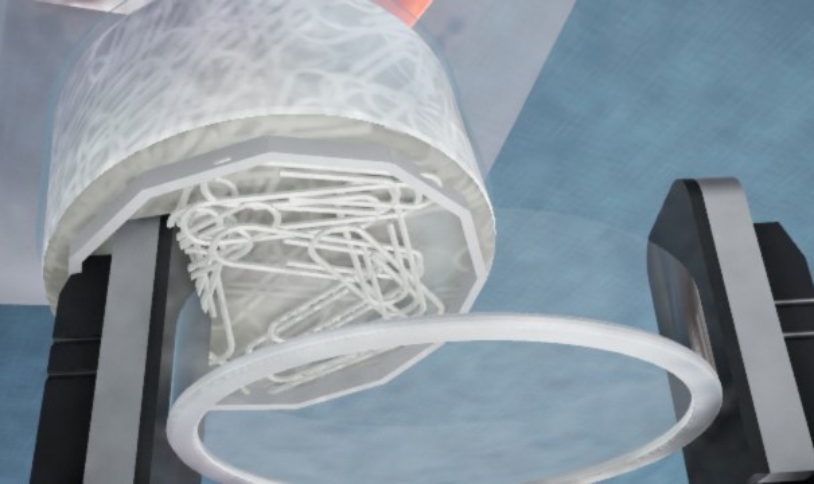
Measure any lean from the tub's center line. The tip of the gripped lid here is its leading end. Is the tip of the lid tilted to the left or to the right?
The tip is tilted to the right.

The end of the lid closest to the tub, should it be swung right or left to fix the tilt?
It should be swung left.

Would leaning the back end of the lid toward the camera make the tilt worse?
No

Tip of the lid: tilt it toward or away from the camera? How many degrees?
Away, 9°

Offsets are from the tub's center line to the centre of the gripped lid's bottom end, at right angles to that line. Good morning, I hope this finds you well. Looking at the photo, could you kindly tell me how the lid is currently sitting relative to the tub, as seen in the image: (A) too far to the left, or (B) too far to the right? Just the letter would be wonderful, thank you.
B

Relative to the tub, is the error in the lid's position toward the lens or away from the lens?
Toward the lens
